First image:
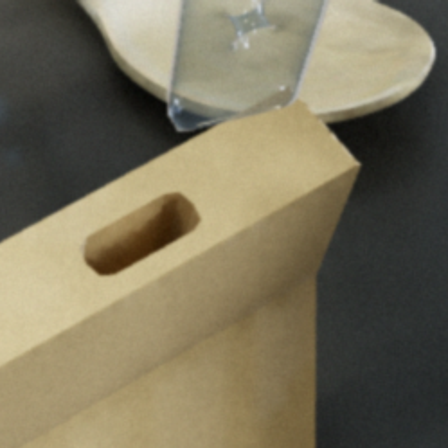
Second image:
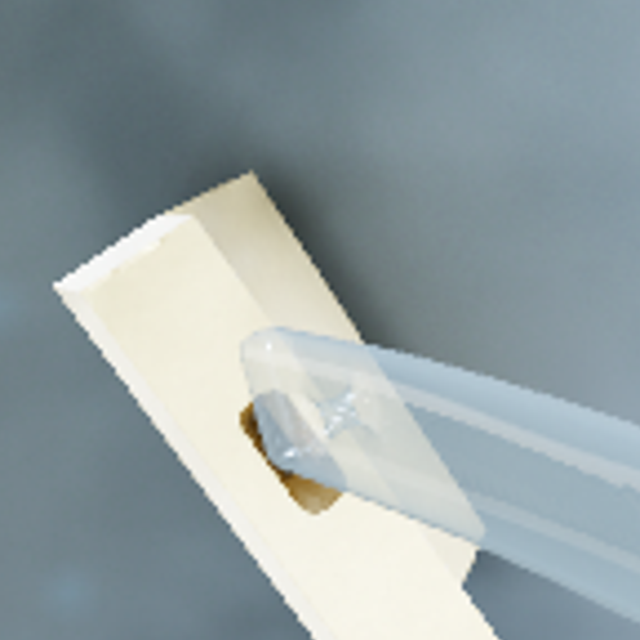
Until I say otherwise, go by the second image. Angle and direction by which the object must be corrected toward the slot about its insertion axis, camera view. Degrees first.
18° counterclockwise
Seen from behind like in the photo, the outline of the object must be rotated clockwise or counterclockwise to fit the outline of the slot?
counterclockwise
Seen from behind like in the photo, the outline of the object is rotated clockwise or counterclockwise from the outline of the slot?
clockwise
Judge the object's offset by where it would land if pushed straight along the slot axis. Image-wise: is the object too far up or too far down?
Too far up
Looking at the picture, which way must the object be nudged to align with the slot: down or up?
Down
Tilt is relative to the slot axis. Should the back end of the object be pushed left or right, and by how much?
Left, 8°
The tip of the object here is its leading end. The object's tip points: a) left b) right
a
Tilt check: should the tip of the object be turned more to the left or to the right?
right
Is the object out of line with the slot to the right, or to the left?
left
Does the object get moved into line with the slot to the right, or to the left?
right
